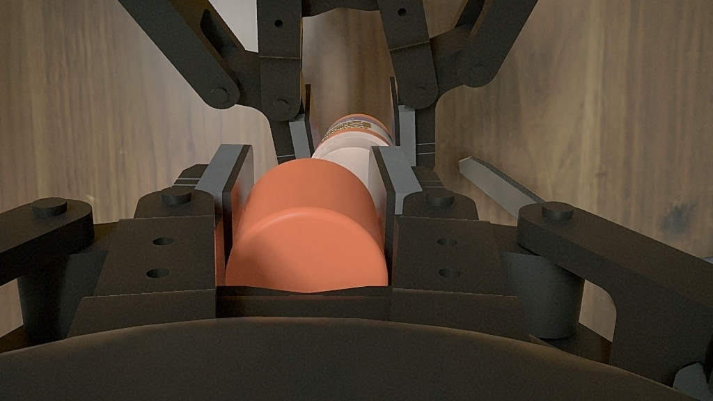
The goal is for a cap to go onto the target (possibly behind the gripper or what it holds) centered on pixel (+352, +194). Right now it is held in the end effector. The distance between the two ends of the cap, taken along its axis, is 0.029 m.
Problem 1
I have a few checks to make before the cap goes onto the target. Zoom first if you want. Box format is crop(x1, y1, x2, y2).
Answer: crop(210, 40, 510, 340)
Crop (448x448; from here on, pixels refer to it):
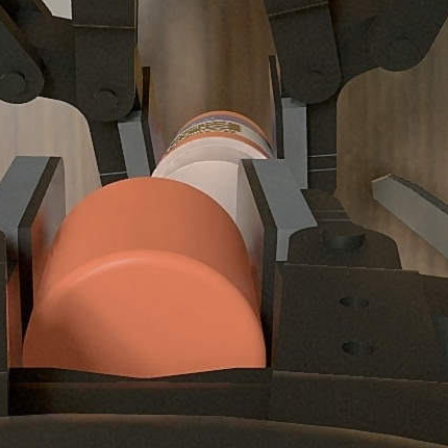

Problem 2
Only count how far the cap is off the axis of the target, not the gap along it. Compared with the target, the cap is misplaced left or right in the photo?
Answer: Left

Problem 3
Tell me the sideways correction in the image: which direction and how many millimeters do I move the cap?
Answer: Right, 7.9 mm

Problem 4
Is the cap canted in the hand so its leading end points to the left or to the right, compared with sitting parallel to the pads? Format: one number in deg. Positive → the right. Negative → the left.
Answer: 0.4

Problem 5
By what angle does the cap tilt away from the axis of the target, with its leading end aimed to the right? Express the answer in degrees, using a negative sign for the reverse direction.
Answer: -3.6

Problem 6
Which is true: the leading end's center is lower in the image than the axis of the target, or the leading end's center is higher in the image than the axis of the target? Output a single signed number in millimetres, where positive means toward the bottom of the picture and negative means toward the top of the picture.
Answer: -0.3

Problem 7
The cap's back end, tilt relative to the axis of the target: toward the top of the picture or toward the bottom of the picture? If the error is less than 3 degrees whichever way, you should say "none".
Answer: Down

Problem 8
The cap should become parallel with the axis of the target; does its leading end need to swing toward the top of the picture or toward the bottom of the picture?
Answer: Down
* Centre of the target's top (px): x=213, y=231
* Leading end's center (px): x=149, y=272
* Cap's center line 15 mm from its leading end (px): x=147, y=317
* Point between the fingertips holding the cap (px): x=151, y=234
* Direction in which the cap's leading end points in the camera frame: [-0.05, -0.33, 0.94]
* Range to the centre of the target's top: 17.0 cm

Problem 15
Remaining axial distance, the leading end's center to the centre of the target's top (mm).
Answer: Unclear when looking along the axis: roughly 18 to 36 mm. A side view would help.
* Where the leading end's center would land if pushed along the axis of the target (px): x=165, y=229
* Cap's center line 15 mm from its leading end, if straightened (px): x=139, y=300
